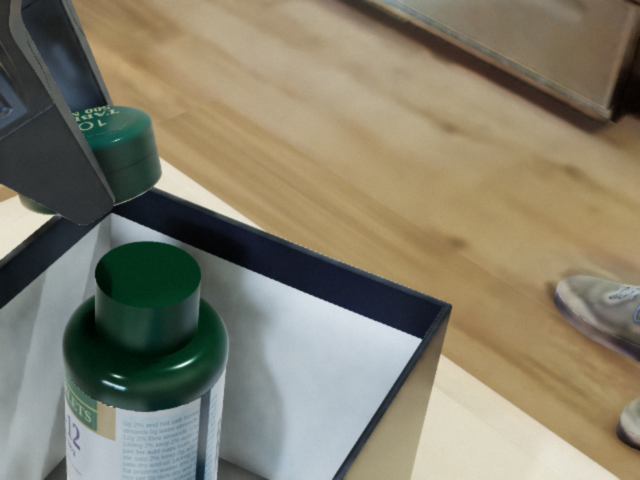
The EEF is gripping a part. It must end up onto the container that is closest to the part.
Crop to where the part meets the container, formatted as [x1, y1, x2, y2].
[0, 30, 330, 360]
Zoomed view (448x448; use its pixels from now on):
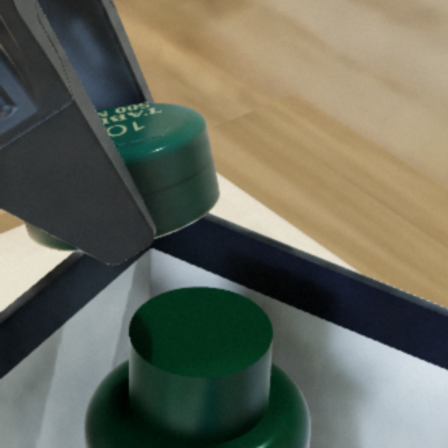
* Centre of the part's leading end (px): [125, 214]
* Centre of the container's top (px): [201, 330]
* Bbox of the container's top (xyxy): [128, 286, 272, 377]
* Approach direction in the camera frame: [-0.11, 0.79, 0.61]
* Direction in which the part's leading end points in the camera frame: [0.15, 0.91, 0.39]
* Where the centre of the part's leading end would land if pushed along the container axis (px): [126, 329]
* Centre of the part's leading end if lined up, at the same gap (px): [204, 216]
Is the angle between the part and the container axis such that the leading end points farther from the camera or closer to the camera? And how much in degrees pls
Closer, 16.6 degrees
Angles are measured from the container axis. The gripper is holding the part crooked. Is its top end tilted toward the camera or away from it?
away
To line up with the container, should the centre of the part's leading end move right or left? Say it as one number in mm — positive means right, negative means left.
16.1
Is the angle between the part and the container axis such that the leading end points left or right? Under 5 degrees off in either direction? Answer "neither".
Right
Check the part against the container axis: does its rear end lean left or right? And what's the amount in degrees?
Left, 12.7 degrees
